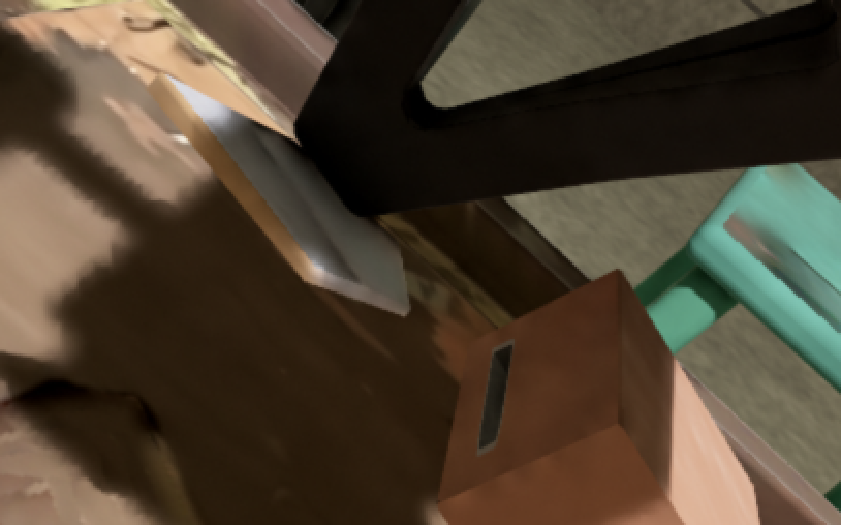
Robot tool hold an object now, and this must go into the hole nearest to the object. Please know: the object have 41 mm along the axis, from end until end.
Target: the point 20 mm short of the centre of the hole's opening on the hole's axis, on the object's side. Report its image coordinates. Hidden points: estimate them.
[414, 272]
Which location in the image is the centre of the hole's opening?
[496, 393]
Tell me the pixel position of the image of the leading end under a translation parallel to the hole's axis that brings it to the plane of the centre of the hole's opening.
[485, 411]
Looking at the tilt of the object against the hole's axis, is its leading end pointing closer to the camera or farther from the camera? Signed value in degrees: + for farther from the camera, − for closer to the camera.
4.2
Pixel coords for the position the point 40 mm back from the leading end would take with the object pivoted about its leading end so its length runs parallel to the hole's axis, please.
[223, 26]
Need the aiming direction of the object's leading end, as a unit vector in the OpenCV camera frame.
[0.75, 0.57, 0.33]
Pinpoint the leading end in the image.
[409, 299]
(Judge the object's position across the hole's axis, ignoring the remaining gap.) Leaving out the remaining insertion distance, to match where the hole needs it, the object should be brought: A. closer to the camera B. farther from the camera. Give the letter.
B
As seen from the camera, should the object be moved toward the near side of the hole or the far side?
far
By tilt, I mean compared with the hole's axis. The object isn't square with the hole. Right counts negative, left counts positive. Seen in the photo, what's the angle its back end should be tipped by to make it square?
-14.3°
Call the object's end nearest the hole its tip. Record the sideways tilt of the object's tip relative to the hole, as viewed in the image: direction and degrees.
Right, 14.3°
